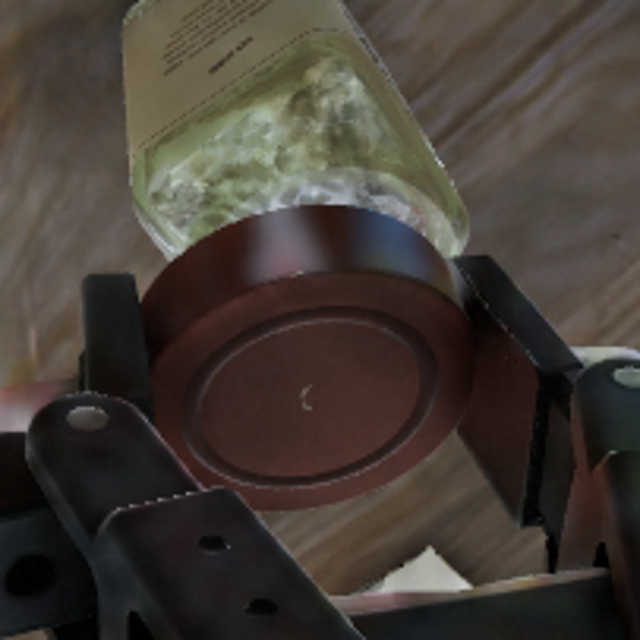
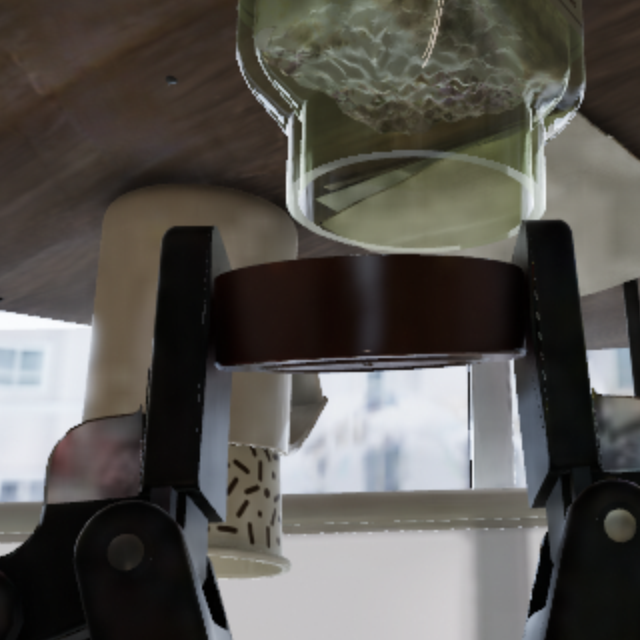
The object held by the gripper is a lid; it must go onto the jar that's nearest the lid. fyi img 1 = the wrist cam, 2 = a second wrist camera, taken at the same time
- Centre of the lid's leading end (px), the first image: [294, 336]
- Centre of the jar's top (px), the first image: [330, 289]
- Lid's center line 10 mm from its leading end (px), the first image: [307, 390]
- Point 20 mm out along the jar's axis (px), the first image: [355, 370]
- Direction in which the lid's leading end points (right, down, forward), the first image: [-0.05, -0.57, 0.82]
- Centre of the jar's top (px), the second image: [417, 207]
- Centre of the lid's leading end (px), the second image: [371, 278]
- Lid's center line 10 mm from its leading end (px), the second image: [373, 347]
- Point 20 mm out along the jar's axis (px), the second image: [417, 337]
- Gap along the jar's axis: 11.2 mm
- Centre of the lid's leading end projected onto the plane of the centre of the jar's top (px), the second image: [372, 207]
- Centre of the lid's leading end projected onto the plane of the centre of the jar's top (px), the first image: [283, 292]

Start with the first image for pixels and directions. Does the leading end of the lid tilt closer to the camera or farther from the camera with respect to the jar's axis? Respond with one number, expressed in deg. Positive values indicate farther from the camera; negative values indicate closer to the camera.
-11

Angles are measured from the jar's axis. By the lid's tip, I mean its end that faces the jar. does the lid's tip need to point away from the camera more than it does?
yes

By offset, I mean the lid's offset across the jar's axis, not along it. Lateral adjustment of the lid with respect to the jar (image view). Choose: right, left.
Right
